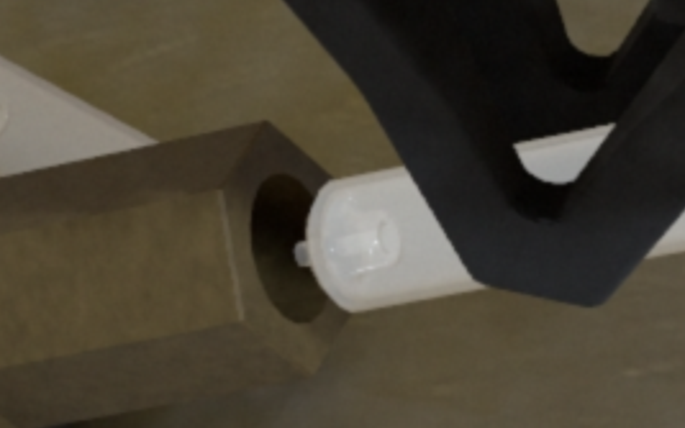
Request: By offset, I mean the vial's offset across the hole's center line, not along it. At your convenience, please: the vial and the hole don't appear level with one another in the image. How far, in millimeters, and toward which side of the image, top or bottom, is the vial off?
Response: Toward the bottom, 0.9 mm
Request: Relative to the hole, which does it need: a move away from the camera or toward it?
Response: away
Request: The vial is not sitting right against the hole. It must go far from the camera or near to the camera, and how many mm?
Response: Far from the camera, by 6.7 mm.
